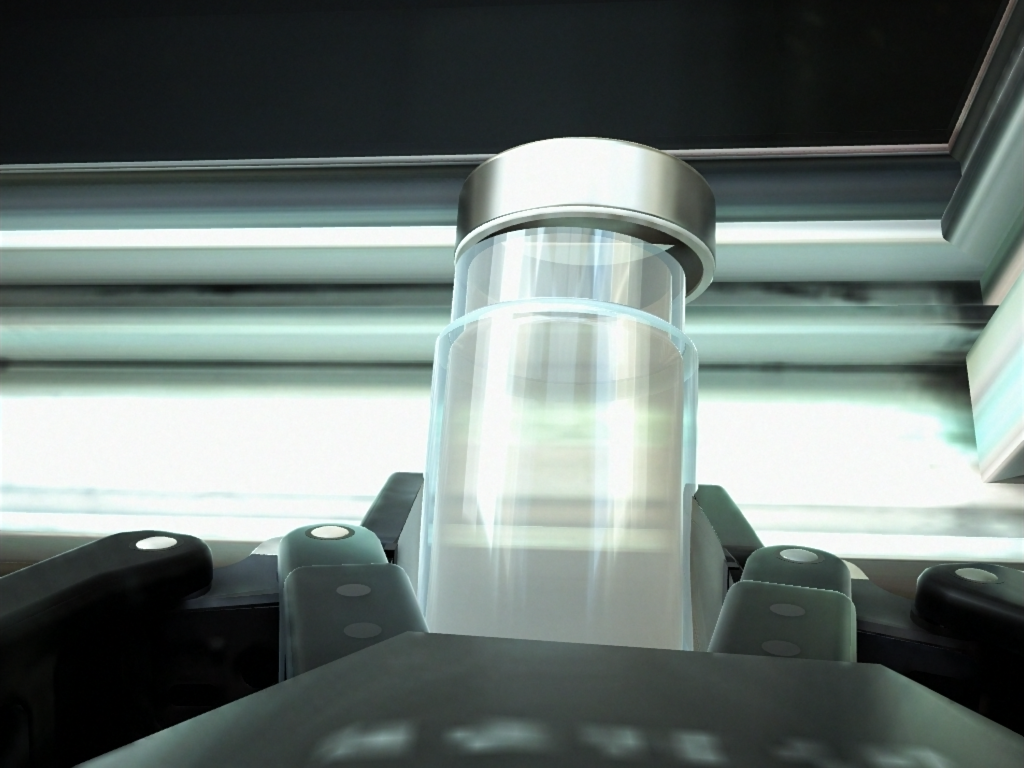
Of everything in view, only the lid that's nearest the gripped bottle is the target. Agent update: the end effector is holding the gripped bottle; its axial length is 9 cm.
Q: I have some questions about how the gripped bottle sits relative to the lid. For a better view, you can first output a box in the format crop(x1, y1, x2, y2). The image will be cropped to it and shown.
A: crop(280, 110, 910, 740)
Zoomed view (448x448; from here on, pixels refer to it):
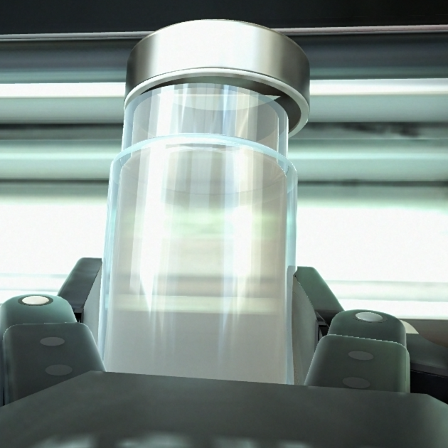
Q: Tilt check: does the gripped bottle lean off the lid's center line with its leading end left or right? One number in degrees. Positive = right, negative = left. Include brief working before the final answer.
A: Leading end at (205, 120)
50 mm back along its center line: (196, 332)
If it were straight, that would be at (196, 332)
The difference has a component of 0.4 px left
At about 4.67 px/mm, that's 0.4 / 4.67 = 0.1 mm
Its rear end leans asin(0.1 / 50) = 0° that way
Answer: 0
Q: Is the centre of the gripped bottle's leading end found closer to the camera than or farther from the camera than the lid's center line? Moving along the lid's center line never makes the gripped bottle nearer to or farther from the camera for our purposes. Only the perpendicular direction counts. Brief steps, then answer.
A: Leading end at (205, 120), lid at (215, 115)
Gap along the axis ≈ 2.2 mm
Pushed straight in, it lands at (206, 111)
Its miss has a component of 3.8 px closer to the camera
Scale that way ≈ 1.83 px/mm
Offset = 3.8 / 1.83 = 2.1 mm
Answer: closer
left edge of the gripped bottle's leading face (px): (124, 117)
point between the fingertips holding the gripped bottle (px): (196, 304)
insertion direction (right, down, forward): [0.06, -0.94, 0.33]
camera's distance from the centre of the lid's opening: 18.2 cm
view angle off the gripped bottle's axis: 65°
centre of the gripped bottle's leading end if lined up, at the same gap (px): (215, 124)
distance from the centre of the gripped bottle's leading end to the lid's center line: 3.1 mm
